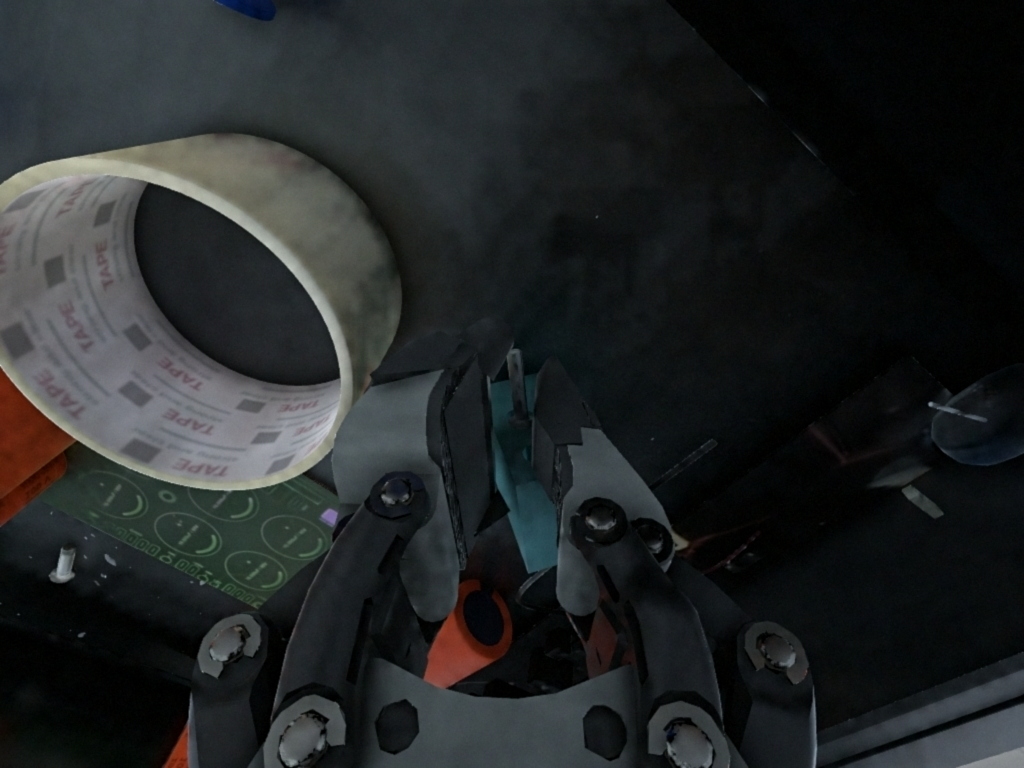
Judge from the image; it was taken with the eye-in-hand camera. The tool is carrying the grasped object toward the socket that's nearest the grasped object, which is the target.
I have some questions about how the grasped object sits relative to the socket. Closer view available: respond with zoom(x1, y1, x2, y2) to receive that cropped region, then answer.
zoom(430, 310, 620, 500)
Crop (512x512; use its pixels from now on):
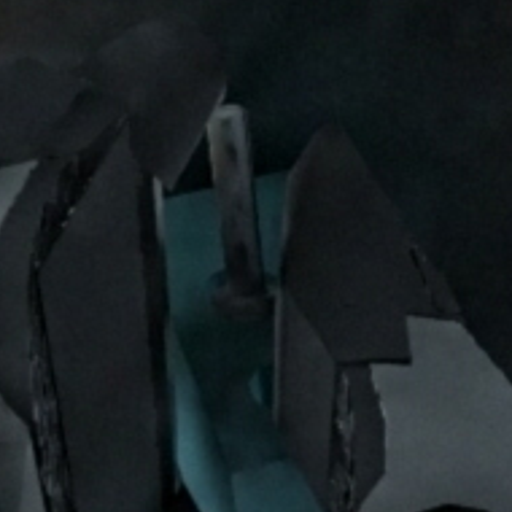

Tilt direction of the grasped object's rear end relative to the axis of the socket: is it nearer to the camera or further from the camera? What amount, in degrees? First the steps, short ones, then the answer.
If it were straight, the grasped object would be seen about 54° from end-on
It's seen about 71° from end-on
Its rear end leans 71 - 54 = 17° further from the camera, so its leading end points nearer to the camera
Answer: 17° further

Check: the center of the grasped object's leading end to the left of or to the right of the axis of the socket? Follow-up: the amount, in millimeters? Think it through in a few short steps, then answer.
Leading end at (249,309), socket at (293,387)
Gap along the axis ≈ 6.9 mm
Pushed straight in, it lands at (255,362)
Its miss has a component of 34.9 px to the left
Scale that way ≈ 9.66 px/mm
Offset = 34.9 / 9.66 = 3.6 mm
Answer: 3.6 mm left

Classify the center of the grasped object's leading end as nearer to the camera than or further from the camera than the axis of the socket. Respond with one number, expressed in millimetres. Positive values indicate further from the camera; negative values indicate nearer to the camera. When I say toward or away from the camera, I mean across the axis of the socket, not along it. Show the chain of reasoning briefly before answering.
Leading end at (249,309), socket at (293,387)
Gap along the axis ≈ 6.9 mm
Pushed straight in, it lands at (255,362)
Its miss has a component of 29.2 px further from the camera
Scale that way ≈ 6.18 px/mm
Offset = 29.2 / 6.18 = 4.7 mm
Answer: 4.7

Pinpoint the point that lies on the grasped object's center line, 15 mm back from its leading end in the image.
(232,167)

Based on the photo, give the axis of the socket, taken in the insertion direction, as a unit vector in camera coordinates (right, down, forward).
[0.11, 0.85, 0.52]

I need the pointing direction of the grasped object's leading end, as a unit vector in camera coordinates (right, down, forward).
[0.11, 0.96, 0.24]

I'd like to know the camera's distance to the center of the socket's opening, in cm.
13.4 cm

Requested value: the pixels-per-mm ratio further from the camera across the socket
6.4

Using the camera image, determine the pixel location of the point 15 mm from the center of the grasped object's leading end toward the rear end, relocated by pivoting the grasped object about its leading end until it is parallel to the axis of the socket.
(233,184)

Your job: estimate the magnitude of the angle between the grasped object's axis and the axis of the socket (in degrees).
17
